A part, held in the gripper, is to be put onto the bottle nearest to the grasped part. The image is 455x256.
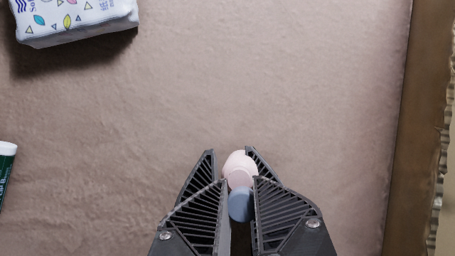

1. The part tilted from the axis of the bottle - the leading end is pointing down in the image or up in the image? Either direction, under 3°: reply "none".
none

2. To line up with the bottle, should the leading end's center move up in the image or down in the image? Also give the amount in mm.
Up, 10 mm

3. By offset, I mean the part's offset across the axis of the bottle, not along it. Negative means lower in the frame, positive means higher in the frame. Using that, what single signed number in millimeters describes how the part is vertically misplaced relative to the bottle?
-10 mm
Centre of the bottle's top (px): [239, 180]
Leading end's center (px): [242, 200]
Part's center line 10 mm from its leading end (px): [242, 205]
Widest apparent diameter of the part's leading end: 30 px
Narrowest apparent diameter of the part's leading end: 30 px
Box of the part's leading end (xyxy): [227, 185, 257, 215]
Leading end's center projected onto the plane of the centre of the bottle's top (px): [242, 200]
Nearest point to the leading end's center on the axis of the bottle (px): [239, 181]
